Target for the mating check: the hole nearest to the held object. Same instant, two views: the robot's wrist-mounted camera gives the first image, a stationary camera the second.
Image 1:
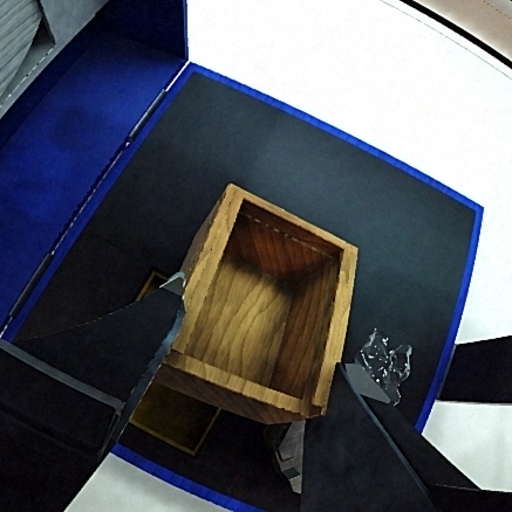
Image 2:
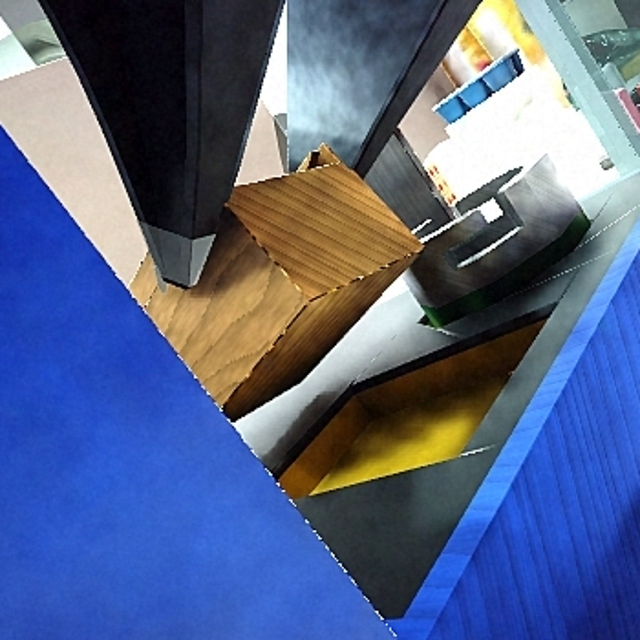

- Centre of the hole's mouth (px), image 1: (172, 363)
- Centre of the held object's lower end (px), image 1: (229, 327)
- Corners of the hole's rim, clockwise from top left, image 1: (152, 266), (268, 326), (195, 460), (76, 393)
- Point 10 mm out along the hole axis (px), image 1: (171, 364)
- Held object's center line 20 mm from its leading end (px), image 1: (255, 309)
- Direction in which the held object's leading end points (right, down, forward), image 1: [-0.31, 0.57, 0.76]
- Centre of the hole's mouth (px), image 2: (388, 412)
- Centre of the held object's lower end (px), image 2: (304, 350)
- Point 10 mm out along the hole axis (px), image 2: (360, 370)
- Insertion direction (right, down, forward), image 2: [0.58, 0.81, 0.13]
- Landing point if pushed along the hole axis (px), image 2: (345, 408)
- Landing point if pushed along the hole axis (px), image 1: (225, 330)

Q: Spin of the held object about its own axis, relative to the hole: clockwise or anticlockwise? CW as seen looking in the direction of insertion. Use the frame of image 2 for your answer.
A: Anticlockwise

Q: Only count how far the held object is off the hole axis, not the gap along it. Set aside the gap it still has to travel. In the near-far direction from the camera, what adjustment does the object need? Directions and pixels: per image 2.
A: Move it nearer the camera.

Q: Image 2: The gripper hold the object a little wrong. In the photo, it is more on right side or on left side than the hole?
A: Left side

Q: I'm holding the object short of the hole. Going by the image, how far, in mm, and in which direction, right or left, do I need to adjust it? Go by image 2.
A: 7.1 mm, right

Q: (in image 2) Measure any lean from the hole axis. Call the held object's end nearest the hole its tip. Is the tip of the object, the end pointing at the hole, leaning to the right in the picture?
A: Yes

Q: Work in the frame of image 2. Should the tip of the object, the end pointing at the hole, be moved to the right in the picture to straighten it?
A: No

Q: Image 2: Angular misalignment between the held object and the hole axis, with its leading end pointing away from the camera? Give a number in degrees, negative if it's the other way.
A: -18

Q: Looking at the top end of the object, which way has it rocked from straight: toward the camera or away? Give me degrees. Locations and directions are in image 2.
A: Away from the camera, 18°

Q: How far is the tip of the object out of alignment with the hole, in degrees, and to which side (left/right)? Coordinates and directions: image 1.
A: 16 degrees, left

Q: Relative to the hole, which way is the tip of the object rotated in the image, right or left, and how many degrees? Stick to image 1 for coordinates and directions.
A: Left, 16 degrees

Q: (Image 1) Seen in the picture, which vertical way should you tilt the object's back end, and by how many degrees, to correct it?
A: Down, 11°
